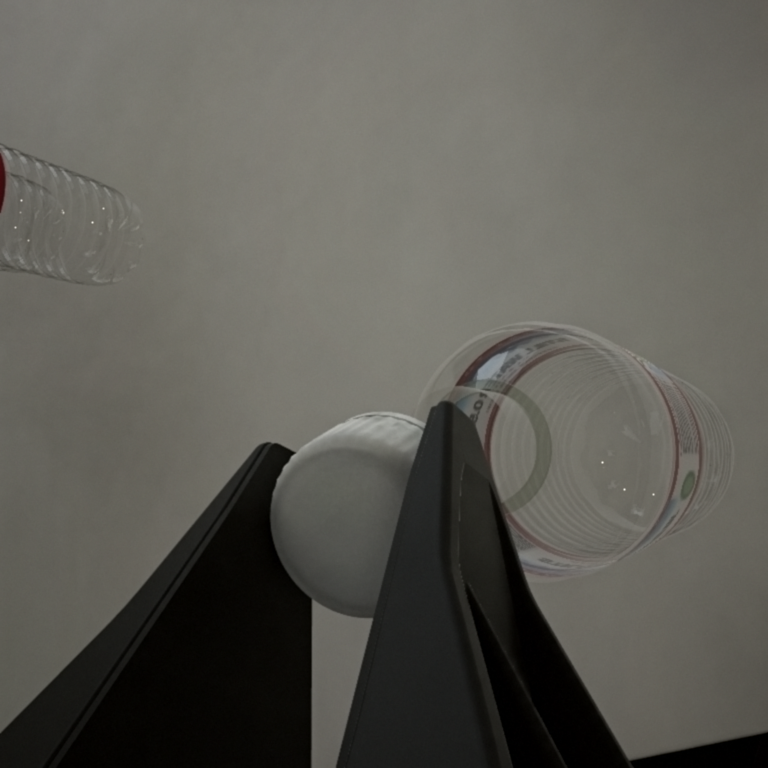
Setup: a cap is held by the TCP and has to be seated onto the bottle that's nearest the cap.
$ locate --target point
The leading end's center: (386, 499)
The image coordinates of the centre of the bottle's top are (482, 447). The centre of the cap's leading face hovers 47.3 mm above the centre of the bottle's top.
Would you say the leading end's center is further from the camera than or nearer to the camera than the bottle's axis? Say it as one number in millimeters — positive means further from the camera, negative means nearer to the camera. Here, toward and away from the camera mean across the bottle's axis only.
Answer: -3.1
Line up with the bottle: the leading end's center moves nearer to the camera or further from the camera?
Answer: further
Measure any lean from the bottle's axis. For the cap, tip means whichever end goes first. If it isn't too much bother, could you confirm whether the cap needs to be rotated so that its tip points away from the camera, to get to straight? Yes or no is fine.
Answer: No
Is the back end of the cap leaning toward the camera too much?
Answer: Yes
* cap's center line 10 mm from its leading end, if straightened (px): (353, 502)
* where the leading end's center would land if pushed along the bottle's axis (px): (497, 489)
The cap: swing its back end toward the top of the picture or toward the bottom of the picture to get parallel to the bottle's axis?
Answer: up
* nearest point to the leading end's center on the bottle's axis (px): (369, 443)
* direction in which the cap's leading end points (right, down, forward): [0.32, -0.16, 0.93]
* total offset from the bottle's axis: 9.5 mm
